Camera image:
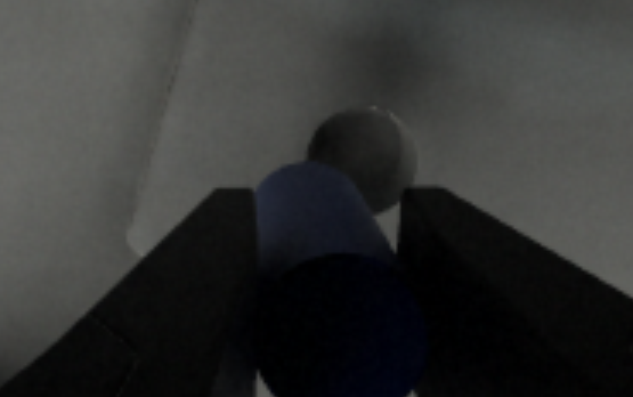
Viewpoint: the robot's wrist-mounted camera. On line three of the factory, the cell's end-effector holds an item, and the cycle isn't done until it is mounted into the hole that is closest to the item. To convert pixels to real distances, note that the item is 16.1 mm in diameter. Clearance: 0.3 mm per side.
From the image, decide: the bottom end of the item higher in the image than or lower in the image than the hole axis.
Lower

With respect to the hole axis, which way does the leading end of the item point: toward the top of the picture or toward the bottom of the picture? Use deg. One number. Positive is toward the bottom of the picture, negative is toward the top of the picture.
0
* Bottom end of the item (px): (306, 219)
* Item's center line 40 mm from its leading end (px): (333, 311)
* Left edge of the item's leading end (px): (246, 219)
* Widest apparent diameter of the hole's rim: 111 px
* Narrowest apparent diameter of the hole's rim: 108 px
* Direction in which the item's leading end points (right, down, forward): [0.00, -0.15, 0.99]
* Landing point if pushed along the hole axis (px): (296, 192)
